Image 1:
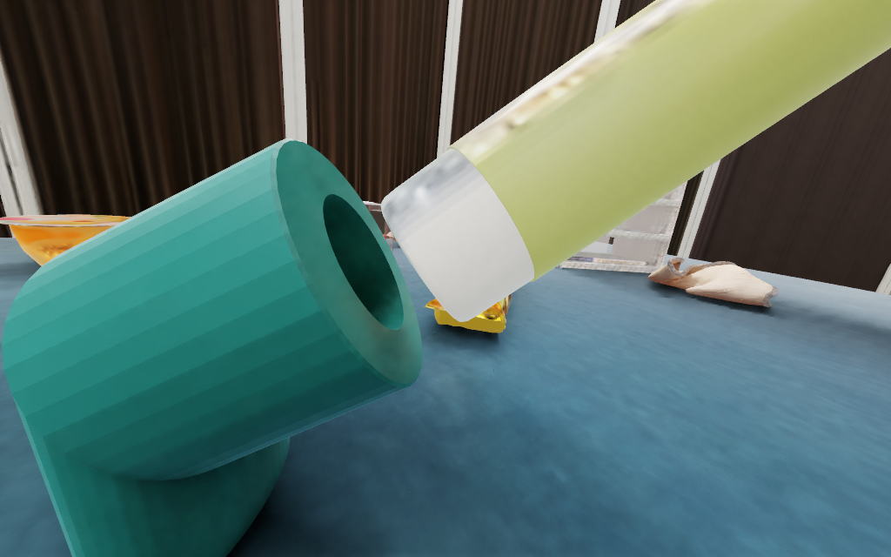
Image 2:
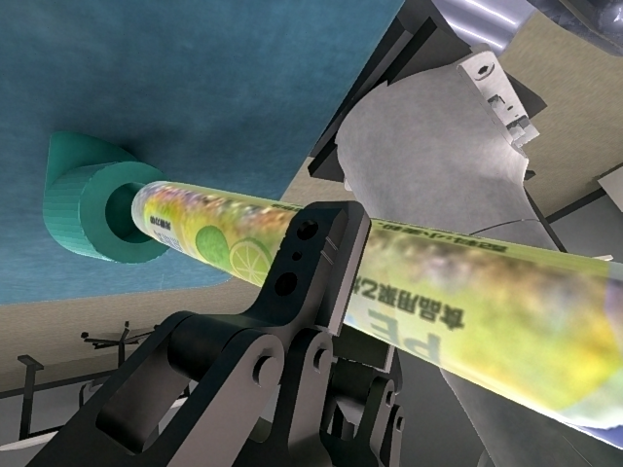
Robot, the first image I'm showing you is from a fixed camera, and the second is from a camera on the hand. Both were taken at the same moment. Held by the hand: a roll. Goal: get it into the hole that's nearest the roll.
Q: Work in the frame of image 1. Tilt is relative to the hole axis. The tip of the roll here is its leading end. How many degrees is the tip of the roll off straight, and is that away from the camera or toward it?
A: 2°, toward the camera
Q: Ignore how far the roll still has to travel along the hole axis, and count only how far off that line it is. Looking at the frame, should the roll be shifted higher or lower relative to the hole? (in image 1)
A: Higher
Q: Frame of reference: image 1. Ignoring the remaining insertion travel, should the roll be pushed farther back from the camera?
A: Yes.
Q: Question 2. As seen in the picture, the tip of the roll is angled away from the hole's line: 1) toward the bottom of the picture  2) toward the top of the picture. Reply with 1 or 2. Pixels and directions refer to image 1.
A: 1
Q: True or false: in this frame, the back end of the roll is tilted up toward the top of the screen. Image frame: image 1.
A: True
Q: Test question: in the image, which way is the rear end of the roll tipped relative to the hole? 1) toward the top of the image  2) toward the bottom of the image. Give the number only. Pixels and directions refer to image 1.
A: 1
